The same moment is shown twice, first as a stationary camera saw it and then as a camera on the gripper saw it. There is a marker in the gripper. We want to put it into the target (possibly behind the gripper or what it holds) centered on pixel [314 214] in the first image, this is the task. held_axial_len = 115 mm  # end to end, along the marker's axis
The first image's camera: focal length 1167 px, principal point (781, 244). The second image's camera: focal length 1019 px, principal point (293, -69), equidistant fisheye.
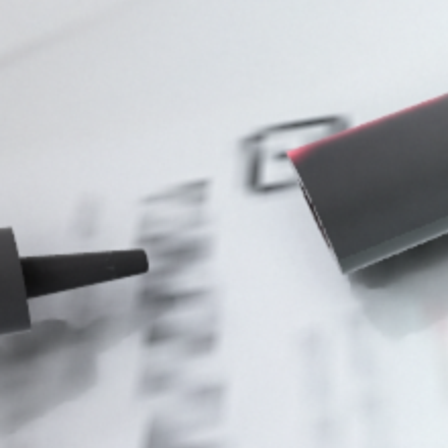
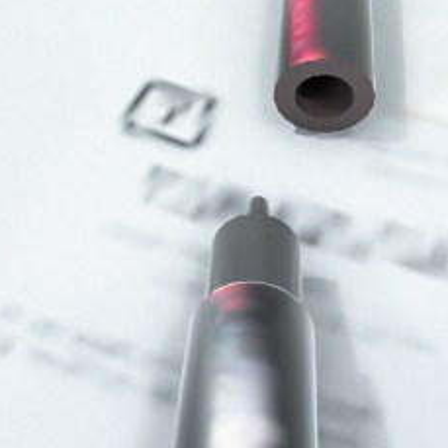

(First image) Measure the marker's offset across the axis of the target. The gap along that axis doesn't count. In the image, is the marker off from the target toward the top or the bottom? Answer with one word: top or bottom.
top
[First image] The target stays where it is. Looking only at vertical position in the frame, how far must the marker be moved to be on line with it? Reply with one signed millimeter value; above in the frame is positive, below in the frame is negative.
-2.0 mm
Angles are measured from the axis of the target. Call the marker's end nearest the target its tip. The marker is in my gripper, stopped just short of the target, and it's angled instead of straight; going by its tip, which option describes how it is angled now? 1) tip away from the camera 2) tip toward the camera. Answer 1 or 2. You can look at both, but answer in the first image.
1
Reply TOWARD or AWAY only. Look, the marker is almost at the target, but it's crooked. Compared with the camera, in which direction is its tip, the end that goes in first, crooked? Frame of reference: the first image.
AWAY
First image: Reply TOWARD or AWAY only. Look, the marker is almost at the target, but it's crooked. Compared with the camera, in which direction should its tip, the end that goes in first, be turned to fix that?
TOWARD
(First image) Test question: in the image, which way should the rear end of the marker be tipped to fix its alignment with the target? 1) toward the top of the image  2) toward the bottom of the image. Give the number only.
2
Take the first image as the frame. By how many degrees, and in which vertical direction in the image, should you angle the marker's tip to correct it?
14° up
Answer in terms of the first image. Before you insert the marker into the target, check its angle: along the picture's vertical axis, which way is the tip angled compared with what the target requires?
Down
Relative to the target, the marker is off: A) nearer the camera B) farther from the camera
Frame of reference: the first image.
B
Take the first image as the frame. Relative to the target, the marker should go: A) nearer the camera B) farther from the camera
A
